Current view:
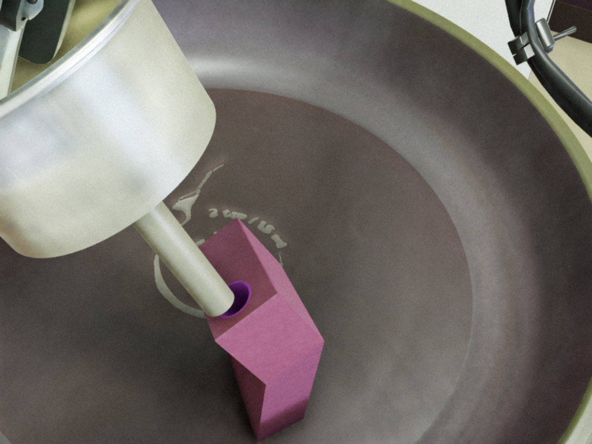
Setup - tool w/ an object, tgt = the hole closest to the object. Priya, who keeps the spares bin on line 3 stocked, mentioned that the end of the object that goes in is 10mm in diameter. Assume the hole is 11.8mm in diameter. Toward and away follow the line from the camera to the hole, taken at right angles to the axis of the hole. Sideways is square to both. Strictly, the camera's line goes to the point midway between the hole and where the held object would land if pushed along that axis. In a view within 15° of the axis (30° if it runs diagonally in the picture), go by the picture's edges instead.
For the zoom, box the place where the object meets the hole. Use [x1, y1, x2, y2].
[120, 220, 270, 370]
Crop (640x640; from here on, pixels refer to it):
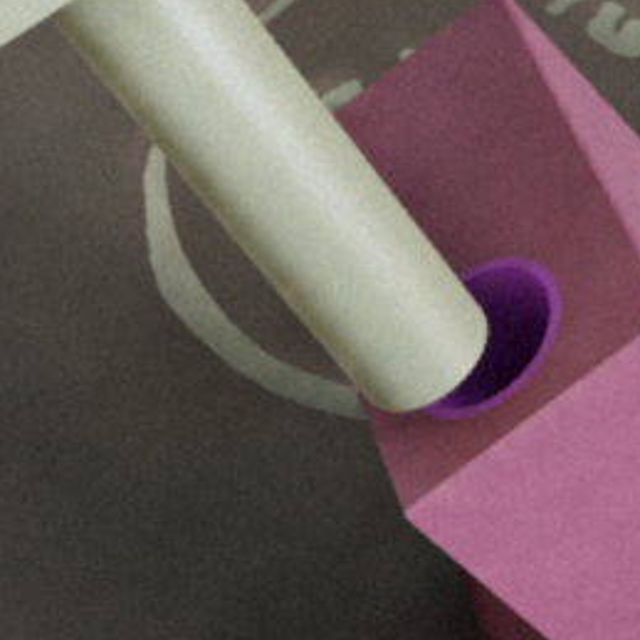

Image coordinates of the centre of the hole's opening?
(480, 337)

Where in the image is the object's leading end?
(423, 353)

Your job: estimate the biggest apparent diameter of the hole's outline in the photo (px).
166 px

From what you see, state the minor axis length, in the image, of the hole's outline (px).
108 px

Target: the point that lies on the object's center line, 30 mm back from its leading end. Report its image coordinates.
(194, 67)

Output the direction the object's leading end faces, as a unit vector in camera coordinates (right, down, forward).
[0.42, 0.68, 0.61]

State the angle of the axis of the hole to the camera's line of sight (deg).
49°

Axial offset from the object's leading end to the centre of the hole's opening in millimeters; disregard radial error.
4.9 mm

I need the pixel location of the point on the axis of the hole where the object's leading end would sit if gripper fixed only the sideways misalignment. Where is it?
(442, 300)

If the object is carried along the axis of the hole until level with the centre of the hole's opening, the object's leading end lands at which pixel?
(462, 389)

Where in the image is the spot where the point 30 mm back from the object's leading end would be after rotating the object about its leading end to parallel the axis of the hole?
(158, 109)

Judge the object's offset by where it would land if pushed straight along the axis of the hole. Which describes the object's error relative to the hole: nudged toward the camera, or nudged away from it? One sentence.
It's nudged toward the camera.

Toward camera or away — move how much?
2.4 mm away from the camera.

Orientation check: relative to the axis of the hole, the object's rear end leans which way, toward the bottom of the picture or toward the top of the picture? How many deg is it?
Up, 7°

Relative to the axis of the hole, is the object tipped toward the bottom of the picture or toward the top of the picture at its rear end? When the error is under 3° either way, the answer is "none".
Up

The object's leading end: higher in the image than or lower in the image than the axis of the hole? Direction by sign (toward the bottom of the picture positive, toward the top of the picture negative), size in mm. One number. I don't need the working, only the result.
3.5

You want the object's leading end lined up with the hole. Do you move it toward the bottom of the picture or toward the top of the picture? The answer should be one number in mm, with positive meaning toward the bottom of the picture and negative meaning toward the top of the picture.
-3.5

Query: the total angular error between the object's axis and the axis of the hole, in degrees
7°

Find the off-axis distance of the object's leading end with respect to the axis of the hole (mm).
4.3 mm
